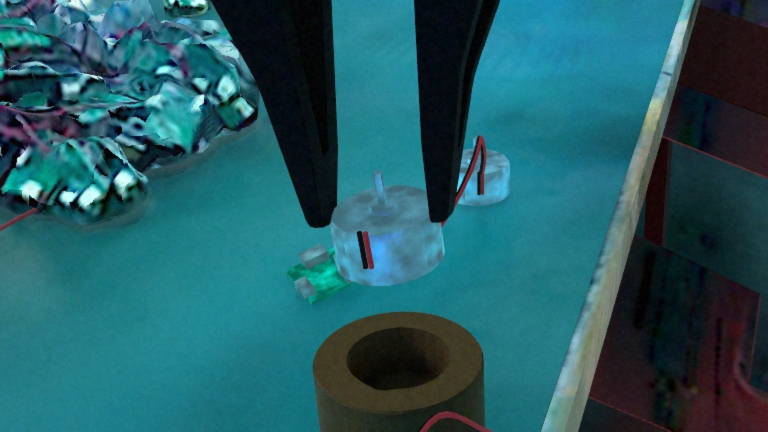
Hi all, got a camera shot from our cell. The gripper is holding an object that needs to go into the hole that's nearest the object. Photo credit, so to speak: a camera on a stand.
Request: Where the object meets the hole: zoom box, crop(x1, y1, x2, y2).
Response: crop(220, 132, 520, 432)
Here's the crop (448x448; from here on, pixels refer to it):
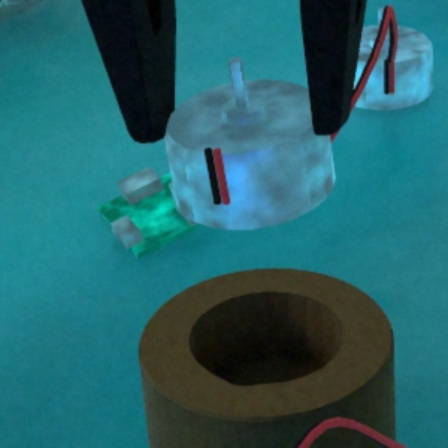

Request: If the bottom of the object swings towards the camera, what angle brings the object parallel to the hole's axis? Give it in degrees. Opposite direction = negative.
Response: 0

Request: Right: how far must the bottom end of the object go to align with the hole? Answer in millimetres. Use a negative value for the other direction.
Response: 0.0

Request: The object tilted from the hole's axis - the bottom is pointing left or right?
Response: right

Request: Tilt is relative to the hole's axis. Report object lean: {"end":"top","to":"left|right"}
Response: {"end":"top","to":"left"}

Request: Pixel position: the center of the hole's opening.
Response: [265, 337]

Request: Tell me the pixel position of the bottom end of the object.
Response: [255, 186]

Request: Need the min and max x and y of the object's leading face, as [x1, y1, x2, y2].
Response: [175, 146, 335, 230]

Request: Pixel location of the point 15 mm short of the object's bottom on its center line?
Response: [240, 97]

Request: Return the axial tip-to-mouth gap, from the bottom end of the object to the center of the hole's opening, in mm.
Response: 27.6

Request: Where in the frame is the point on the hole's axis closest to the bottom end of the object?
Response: [254, 185]

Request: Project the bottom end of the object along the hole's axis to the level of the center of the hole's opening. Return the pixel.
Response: [265, 338]

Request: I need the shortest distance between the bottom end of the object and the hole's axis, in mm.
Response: 0.3
